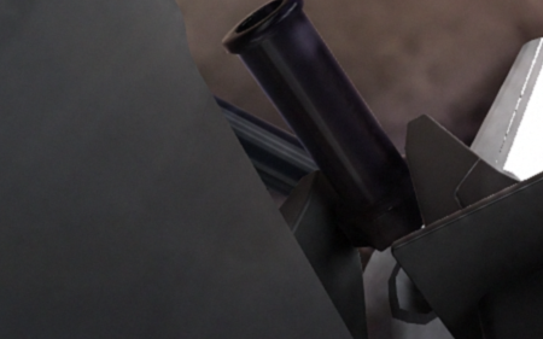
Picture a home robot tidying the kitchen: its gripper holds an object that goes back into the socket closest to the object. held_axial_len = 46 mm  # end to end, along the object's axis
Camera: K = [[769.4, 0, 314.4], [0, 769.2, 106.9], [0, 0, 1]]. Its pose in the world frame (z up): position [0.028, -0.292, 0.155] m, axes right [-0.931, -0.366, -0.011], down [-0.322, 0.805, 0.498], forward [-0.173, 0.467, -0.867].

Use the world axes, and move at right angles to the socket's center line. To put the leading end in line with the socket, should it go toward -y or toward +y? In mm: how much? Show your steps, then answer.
Move toward the bottom of the picture ≈ 2.4 mm, along [0.34, 0.83, 0.44]
Move further from the camera ≈ -4.4 mm, along [0.17, 0.41, -0.90]
y: 2.4 × 0.83 + -4.4 × 0.41 = 0.2 mm
Final answer: +y, 0.2 mm
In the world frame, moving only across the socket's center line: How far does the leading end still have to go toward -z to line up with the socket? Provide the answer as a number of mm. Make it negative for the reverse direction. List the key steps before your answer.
Move toward the bottom of the picture ≈ 2.4 mm, along [0.34, 0.83, 0.44]
Move further from the camera ≈ -4.4 mm, along [0.17, 0.41, -0.90]
z: 2.4 × 0.44 + -4.4 × -0.9 = 5.0 mm
Final answer: -5.0
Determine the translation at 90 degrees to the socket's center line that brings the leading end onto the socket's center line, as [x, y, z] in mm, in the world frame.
[0.1, 0.2, 5.0]
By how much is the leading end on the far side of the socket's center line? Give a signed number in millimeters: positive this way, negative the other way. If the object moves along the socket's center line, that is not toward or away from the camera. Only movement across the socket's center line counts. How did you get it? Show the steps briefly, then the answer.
Leading end at (399, 217), socket at (436, 263)
Gap along the axis ≈ 9.8 mm
Pushed straight in, it lands at (434, 245)
Its miss has a component of 13.3 px further from the camera
Scale that way ≈ 3.01 px/mm
Offset = 13.3 / 3.01 = 4.4 mm
Final answer: 4.4
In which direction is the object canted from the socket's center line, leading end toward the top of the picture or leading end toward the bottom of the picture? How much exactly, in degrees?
Down, 14°
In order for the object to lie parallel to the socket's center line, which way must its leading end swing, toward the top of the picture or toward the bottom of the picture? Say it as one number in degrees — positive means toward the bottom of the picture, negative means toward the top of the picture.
-14
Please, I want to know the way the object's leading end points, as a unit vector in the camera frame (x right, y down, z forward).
[0.54, 0.78, 0.31]
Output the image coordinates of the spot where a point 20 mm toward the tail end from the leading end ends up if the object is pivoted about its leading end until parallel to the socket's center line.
(321, 154)
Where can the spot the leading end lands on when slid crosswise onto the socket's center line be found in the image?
(400, 234)
